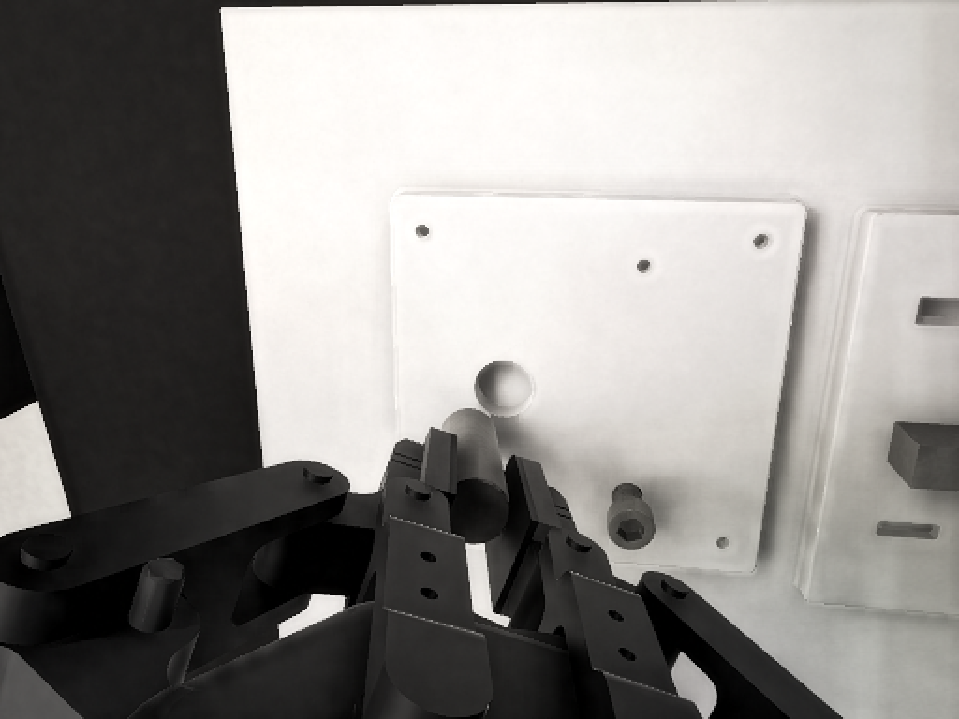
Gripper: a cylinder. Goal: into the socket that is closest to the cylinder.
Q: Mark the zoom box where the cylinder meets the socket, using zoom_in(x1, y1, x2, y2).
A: zoom_in(330, 290, 590, 550)
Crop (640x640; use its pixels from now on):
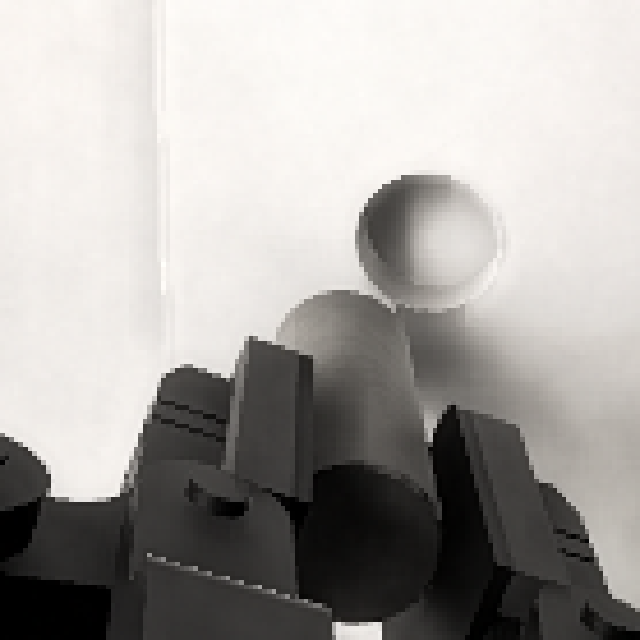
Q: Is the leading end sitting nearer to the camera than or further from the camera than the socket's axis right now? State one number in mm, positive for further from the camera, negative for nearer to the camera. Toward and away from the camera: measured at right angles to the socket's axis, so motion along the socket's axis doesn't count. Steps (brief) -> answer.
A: Leading end at [340, 353], socket at [428, 242]
Gap along the axis ≈ 9.6 mm
Pushed straight in, it lands at [353, 321]
Its miss has a component of 99.6 px further from the camera
Scale that way ≈ 7.68 px/mm
Offset = 99.6 / 7.68 = 13.0 mm
Final answer: 13.0
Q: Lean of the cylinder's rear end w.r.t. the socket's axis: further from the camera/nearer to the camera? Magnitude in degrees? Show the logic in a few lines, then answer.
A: Leading end at [340, 353]
30 mm back along its center line: [349, 459]
If it were straight, that would be at [294, 474]
The difference has a component of 29.9 px nearer to the camera
At about 8.83 px/mm, that's 29.9 / 8.83 = 3.4 mm
Its rear end leans asin(3.4 / 30) = 7° that way, so its leading end points further from the camera
Final answer: Nearer, 7 degrees
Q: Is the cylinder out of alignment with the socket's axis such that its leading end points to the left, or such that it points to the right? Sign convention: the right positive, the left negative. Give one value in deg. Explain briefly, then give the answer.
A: Leading end at [340, 353]
30 mm back along its center line: [349, 459]
If it were straight, that would be at [294, 474]
The difference has a component of 46.9 px to the right
At about 9.97 px/mm, that's 46.9 / 9.97 = 4.7 mm
Its rear end leans asin(4.7 / 30) = 9° that way, so its leading end points to the left
Final answer: -9
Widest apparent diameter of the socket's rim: 145 px
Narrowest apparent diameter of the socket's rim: 134 px
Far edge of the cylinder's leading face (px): [320, 415]
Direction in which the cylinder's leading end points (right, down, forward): [-0.04, -0.25, 0.97]
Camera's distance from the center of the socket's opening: 21.2 cm
